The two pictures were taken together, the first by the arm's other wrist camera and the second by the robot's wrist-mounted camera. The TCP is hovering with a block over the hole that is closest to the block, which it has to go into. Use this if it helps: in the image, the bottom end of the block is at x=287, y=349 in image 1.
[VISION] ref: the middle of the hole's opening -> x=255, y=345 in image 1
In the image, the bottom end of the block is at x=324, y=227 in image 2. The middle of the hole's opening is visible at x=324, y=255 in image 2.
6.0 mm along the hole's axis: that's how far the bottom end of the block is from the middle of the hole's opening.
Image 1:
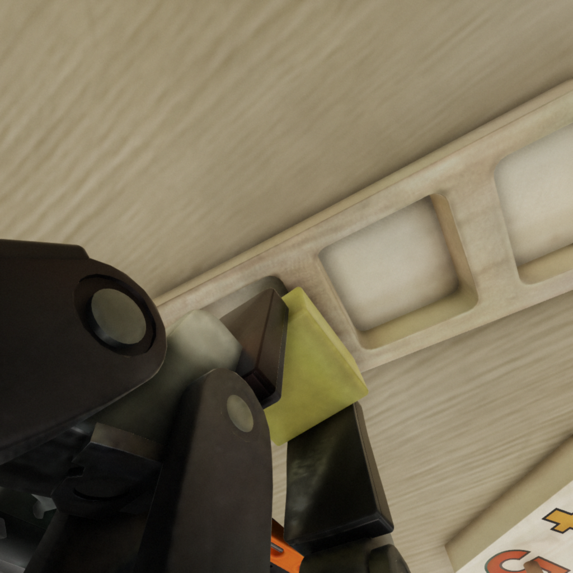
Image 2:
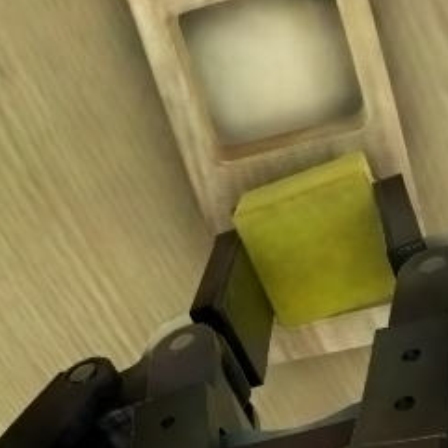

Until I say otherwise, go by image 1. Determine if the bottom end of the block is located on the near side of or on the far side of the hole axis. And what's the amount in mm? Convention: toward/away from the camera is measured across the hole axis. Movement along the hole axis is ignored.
near side, 4.4 mm
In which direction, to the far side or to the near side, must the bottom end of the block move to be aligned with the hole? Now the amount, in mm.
far side, 4.4 mm
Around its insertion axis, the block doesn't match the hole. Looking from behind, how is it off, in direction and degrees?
Counter-clockwise by 7°
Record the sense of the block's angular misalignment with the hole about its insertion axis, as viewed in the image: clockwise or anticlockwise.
anticlockwise
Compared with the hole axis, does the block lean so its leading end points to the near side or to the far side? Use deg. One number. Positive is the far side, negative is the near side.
4
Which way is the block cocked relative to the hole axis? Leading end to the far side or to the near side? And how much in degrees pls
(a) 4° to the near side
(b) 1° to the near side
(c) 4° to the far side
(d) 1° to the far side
c
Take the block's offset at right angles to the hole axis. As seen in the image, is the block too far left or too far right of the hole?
Too far right
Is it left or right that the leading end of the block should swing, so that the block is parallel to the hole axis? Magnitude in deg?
right, 4°
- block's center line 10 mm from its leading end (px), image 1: x=289, y=368
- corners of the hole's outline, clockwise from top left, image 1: x=173, y=322, x=277, y=271, x=332, y=367, x=237, y=405
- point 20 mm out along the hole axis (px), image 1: x=245, y=387
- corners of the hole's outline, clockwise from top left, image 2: x=228, y=207, x=383, y=171, x=413, y=299, x=270, y=329
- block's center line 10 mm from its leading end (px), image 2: x=322, y=243
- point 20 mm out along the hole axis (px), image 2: x=325, y=297
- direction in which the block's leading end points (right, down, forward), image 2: [0.11, -0.26, 0.96]
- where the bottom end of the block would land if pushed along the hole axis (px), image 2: x=323, y=216
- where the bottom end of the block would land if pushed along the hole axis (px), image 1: x=287, y=338
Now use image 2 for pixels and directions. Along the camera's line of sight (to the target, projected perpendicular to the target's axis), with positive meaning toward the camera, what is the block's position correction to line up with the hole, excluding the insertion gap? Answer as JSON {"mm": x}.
{"mm": -11.4}
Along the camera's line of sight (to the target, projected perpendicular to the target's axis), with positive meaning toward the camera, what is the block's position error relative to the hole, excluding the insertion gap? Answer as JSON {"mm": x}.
{"mm": 11.4}
